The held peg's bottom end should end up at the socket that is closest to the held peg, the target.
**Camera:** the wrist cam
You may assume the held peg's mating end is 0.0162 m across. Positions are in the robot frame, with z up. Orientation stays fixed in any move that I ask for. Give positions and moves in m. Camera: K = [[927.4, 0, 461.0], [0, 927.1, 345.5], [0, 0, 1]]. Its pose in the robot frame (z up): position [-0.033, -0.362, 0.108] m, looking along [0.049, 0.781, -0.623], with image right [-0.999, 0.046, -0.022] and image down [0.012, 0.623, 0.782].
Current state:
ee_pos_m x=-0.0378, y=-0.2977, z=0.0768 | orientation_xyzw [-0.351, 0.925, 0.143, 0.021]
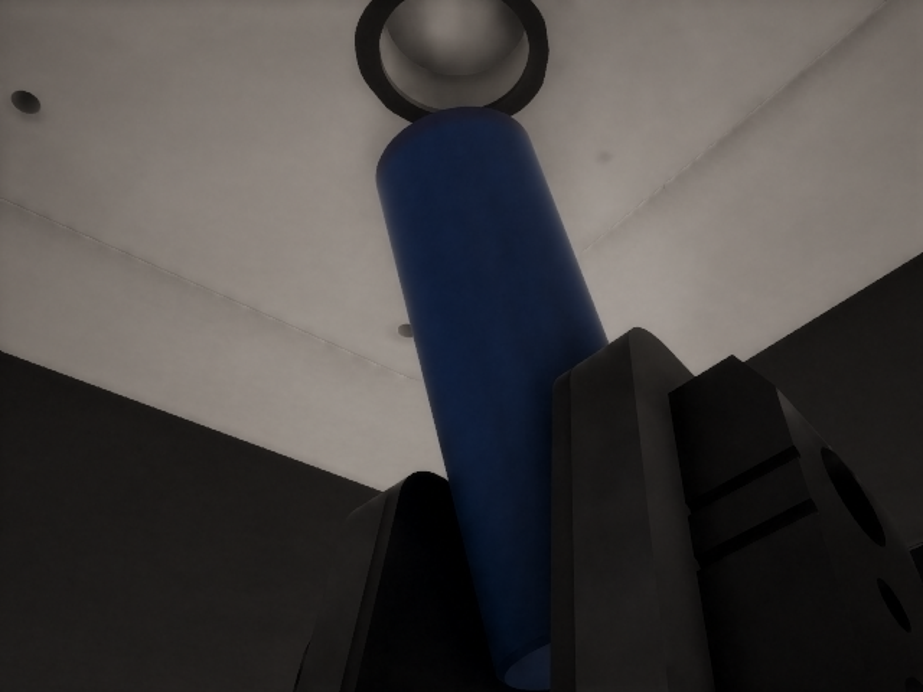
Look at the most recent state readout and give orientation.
[-0.351, 0.925, 0.143, 0.021]
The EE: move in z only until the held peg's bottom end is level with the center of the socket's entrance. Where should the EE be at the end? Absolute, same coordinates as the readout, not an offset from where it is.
x=-0.0378, y=-0.2977, z=0.0572
